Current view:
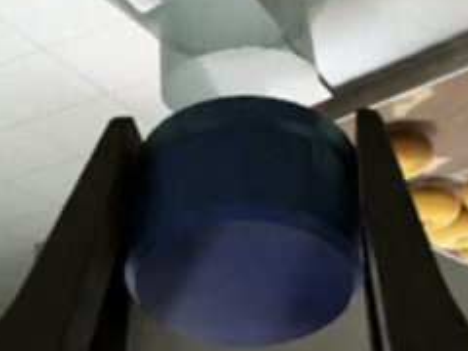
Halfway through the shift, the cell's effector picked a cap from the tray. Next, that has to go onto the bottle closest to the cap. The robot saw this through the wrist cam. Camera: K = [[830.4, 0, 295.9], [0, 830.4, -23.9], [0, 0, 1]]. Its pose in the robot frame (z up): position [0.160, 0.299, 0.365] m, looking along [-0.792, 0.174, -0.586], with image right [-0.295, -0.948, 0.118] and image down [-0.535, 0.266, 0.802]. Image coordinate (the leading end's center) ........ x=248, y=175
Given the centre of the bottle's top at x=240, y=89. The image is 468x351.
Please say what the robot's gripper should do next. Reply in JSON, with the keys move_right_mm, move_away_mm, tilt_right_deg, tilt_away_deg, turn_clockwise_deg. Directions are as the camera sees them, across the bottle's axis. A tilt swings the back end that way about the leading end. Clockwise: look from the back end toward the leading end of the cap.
{"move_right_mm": -0.1, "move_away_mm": -3.5, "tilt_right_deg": 6, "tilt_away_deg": 17, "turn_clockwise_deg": 0}
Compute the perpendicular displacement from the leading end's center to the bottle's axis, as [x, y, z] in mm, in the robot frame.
[3.4, -1.0, 0.0]
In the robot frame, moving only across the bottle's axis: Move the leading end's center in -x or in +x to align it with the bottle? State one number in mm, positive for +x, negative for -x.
3.4
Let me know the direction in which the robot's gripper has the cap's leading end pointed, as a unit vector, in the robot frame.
[-0.31, 0.00, -0.95]
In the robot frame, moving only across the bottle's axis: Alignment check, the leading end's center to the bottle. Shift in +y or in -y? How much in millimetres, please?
1.0 mm -y
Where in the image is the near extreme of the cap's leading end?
x=245, y=95
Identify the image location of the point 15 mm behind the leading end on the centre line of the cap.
x=245, y=257
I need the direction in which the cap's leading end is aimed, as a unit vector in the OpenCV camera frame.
[-0.02, -0.60, 0.80]
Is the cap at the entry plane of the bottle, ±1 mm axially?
No
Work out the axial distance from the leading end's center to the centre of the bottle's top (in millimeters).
13.5
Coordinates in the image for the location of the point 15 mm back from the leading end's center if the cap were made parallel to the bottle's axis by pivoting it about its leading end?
x=257, y=270
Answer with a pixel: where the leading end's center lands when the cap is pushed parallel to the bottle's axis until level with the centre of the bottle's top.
x=241, y=99
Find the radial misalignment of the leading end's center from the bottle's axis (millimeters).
3.5
